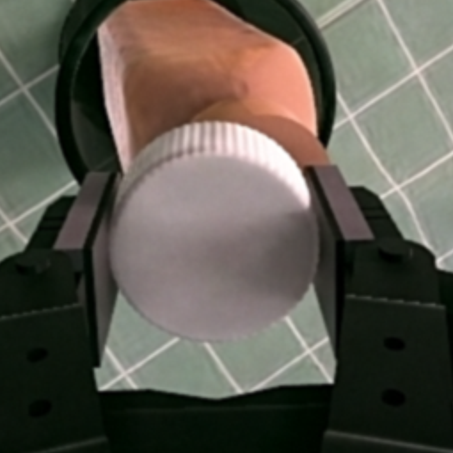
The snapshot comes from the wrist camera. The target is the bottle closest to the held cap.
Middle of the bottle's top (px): (259, 190)
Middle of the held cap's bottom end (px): (213, 213)
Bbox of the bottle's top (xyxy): [182, 114, 332, 263]
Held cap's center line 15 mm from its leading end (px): (213, 249)
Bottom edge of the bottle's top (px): (258, 264)
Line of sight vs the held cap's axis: 26°
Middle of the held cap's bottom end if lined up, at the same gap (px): (267, 200)
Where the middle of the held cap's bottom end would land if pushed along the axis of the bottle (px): (207, 202)
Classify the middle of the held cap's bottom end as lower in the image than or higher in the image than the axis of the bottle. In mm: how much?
Lower, 2 mm
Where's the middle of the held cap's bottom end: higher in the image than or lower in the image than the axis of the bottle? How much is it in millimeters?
Lower, 2 mm
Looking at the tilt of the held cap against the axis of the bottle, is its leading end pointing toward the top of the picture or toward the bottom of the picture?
Up
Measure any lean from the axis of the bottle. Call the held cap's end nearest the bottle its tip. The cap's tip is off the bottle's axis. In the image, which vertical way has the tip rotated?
Up
